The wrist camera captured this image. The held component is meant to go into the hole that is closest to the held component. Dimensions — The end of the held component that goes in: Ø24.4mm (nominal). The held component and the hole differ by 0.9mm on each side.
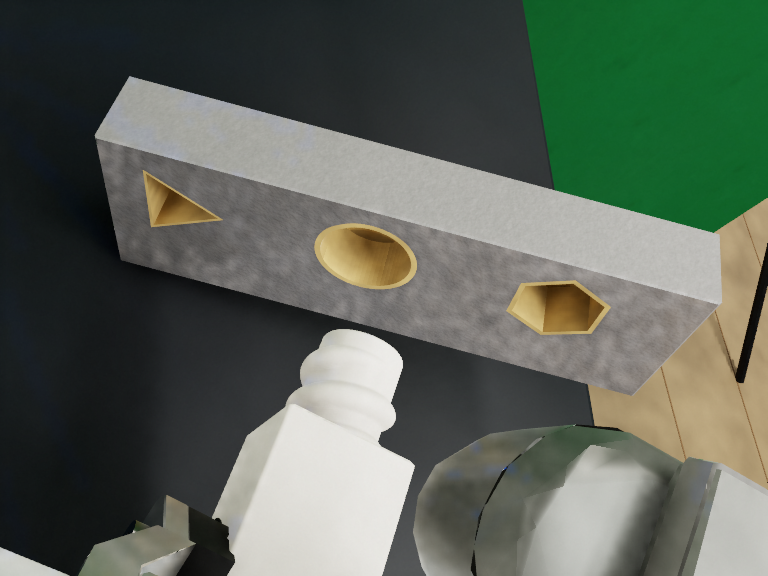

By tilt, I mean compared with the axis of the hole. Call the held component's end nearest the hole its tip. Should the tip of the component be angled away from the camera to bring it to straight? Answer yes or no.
yes

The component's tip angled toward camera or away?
toward

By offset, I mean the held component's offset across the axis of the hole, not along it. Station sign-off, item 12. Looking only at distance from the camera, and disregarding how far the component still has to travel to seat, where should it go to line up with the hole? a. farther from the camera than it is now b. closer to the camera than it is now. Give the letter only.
a

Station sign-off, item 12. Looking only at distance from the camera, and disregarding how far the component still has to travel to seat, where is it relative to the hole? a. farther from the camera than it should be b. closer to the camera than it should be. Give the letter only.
b

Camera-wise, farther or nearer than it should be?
Nearer

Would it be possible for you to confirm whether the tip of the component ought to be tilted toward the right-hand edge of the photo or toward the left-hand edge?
It ought to be tilted toward the left-hand edge.

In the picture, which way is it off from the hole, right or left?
right

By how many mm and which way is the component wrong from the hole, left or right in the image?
5.8 mm right
